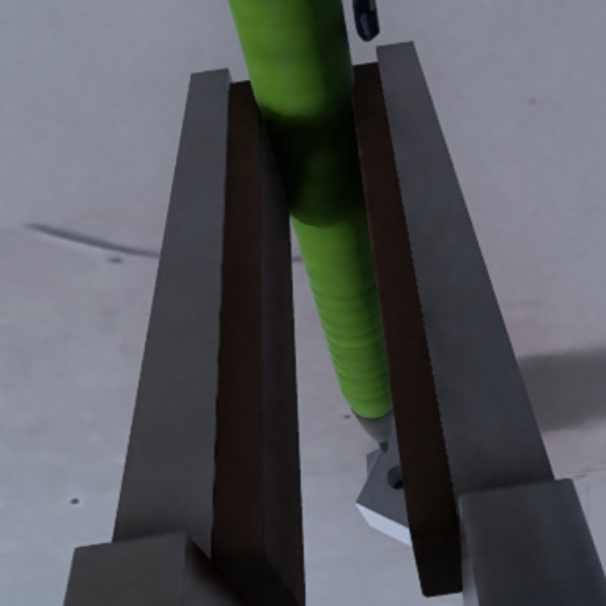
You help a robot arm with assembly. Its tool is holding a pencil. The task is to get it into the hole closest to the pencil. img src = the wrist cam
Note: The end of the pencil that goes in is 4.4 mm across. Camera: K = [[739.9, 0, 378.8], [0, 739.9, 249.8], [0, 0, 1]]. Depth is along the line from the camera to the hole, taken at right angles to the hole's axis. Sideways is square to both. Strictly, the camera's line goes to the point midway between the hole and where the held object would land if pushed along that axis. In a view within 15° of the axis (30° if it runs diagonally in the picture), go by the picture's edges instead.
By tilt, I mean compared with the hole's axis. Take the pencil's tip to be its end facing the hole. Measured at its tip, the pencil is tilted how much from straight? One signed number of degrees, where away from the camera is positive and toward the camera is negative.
-4°
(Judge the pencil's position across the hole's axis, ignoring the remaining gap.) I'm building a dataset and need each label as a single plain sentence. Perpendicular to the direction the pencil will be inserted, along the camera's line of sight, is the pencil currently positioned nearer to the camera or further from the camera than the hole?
It is positioned nearer to the camera.
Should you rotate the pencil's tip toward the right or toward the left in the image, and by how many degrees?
Toward the right, 5°
